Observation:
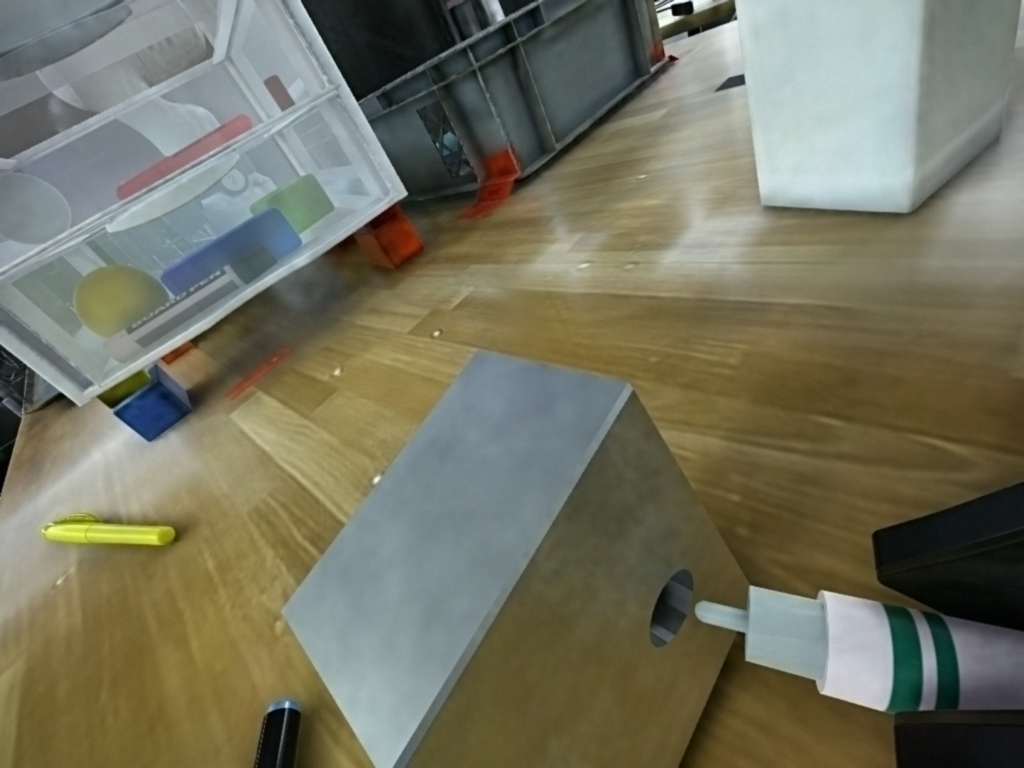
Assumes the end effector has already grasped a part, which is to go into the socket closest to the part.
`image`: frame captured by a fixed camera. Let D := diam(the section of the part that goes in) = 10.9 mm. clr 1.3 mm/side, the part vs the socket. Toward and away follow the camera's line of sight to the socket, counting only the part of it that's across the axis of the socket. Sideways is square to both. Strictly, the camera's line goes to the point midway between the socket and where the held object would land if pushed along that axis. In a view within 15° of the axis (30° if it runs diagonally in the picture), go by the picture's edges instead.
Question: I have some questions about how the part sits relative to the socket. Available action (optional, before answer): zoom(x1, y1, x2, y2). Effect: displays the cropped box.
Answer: zoom(540, 318, 990, 768)
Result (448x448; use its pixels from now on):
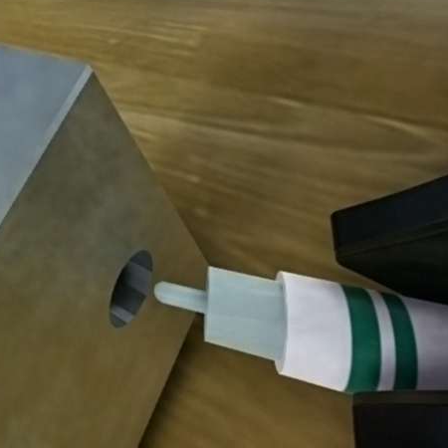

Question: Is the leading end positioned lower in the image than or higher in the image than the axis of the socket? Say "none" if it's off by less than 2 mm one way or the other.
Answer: none

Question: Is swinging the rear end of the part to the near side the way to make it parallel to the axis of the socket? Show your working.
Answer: If it were straight, the part would be seen about 70° from end-on
It's seen about 87° from end-on
Its rear end leans 87 - 70 = 17° to the far side, so its leading end points to the near side
Answer: Yes

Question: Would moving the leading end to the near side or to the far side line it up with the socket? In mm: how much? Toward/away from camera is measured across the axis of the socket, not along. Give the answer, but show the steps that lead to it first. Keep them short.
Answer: Leading end at (153, 289), socket at (132, 288)
Gap along the axis ≈ 2.8 mm
Pushed straight in, it lands at (138, 281)
Its miss has a component of 3.0 px to the far side
Scale that way ≈ 2.41 px/mm
Offset = 3.0 / 2.41 = 1.2 mm
Answer: 1.2 mm to the near side

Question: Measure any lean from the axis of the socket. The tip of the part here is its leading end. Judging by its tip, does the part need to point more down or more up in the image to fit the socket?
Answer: up

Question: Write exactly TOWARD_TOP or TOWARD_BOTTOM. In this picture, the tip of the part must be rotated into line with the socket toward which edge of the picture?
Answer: TOWARD_TOP
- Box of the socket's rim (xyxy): [109, 249, 152, 328]
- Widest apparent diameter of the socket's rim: 84 px
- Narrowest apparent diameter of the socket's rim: 33 px
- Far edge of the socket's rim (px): (145, 296)
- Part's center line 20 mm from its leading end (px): (296, 325)
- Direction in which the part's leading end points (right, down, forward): [-0.90, -0.07, 0.42]
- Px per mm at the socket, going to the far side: 2.4
